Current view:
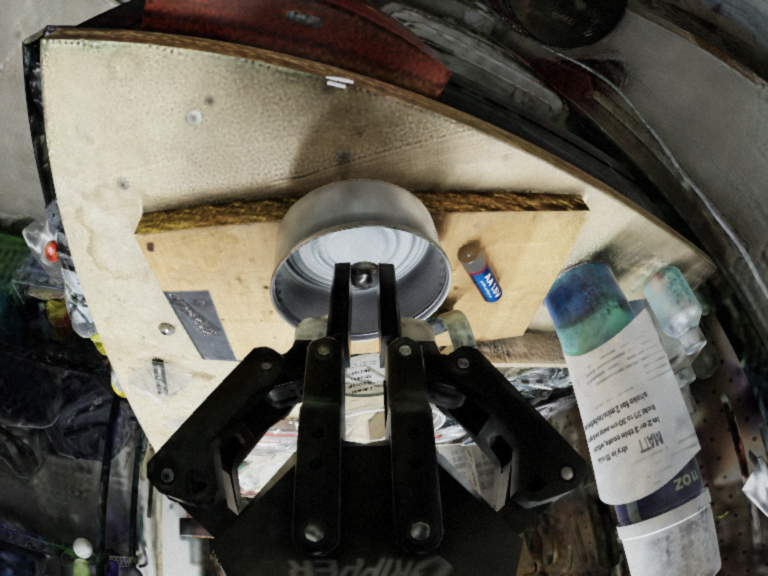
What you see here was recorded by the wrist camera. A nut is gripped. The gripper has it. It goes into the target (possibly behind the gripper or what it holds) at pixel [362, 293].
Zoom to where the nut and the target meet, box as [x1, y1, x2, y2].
[200, 0, 630, 430]
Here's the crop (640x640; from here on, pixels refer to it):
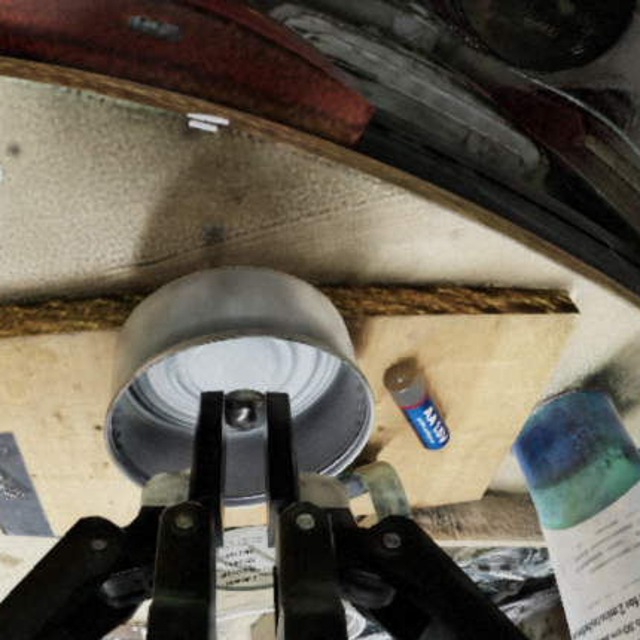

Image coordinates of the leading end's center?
(244, 406)

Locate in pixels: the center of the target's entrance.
(241, 437)

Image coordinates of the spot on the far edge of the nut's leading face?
(247, 423)

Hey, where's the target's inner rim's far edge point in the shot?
(251, 503)

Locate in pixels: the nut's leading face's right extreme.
(272, 404)

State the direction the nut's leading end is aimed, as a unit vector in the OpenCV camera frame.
[-0.03, -0.77, 0.64]

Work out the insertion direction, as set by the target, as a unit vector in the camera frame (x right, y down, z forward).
[-0.14, -0.78, 0.61]

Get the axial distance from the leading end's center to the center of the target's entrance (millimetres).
5.1 mm

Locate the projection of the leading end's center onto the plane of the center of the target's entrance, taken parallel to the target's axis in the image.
(243, 392)

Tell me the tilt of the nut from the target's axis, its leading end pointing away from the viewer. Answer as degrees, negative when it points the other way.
2

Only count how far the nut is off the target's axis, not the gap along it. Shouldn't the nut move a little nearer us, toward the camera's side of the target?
No

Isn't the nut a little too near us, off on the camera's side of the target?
Yes
